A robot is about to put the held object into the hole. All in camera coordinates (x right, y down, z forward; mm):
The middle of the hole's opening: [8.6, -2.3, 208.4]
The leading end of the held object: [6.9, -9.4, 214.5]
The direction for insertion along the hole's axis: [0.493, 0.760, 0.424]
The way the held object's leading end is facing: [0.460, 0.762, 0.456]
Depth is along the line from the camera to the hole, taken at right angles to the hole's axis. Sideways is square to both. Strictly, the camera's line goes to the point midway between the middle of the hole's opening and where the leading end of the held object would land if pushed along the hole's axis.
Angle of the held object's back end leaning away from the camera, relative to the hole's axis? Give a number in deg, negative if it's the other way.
-2.0

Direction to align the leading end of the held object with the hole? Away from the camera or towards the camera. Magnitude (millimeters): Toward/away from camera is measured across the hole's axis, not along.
Towards, 8.6 mm

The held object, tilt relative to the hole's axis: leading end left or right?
Left
